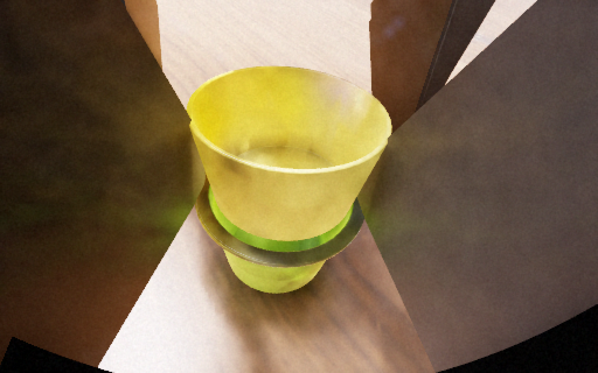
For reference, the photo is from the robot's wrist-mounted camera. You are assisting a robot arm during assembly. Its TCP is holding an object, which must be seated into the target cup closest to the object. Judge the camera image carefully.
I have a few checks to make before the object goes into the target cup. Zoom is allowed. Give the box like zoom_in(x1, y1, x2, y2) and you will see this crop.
zoom_in(130, 70, 420, 360)
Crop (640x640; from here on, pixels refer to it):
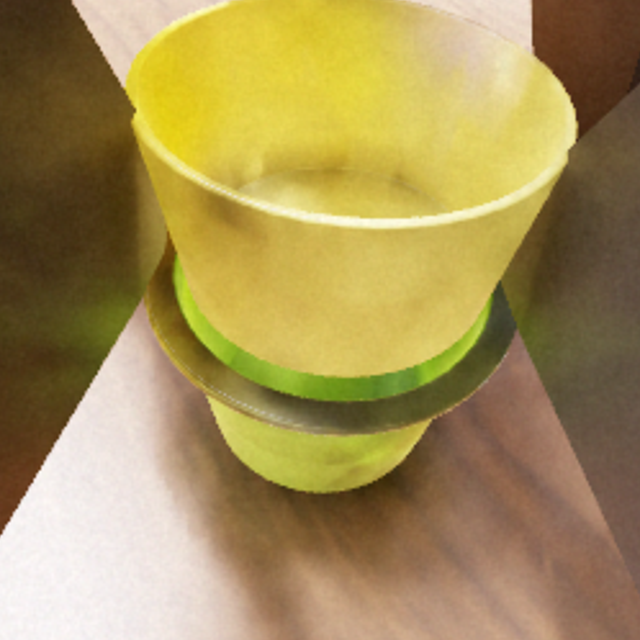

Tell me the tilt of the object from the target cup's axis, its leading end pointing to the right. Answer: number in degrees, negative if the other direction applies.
1

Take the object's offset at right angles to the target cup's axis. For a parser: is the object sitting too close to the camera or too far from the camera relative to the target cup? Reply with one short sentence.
It is too close to the camera.

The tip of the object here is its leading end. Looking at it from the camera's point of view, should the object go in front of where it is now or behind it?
behind

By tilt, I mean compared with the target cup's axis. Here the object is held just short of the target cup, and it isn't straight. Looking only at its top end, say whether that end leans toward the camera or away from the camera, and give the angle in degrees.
Away from the camera, 4°

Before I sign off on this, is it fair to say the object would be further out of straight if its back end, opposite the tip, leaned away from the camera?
Yes
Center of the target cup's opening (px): (337, 264)
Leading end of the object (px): (339, 259)
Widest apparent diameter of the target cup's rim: 318 px
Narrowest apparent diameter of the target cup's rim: 233 px
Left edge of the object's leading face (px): (188, 243)
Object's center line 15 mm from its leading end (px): (347, 173)
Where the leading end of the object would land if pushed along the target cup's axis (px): (336, 282)
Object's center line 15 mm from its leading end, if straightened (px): (348, 178)
